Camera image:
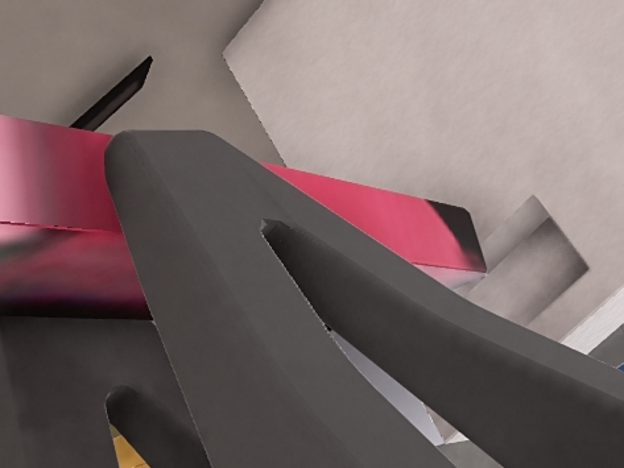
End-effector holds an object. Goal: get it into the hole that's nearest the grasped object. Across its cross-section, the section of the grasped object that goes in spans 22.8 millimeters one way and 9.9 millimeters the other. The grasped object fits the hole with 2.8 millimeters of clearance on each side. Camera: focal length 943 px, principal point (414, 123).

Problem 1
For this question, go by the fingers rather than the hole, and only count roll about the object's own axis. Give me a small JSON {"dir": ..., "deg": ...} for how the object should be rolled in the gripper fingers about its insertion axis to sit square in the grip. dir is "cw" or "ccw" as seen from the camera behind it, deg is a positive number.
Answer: {"dir": "ccw", "deg": 19}
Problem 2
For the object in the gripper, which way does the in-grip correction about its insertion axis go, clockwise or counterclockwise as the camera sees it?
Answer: counterclockwise
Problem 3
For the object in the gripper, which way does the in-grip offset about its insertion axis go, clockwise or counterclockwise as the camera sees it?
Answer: clockwise
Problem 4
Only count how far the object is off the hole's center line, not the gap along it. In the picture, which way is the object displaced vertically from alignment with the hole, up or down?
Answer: Up
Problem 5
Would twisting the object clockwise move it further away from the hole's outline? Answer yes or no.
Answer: Yes
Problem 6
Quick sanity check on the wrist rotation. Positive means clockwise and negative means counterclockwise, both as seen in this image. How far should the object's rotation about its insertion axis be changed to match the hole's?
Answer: -18°
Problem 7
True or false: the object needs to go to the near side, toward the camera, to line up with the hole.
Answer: True
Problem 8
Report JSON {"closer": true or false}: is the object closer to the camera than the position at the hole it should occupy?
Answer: {"closer": false}
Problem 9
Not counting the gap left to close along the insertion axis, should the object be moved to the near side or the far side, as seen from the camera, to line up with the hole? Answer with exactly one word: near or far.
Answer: near
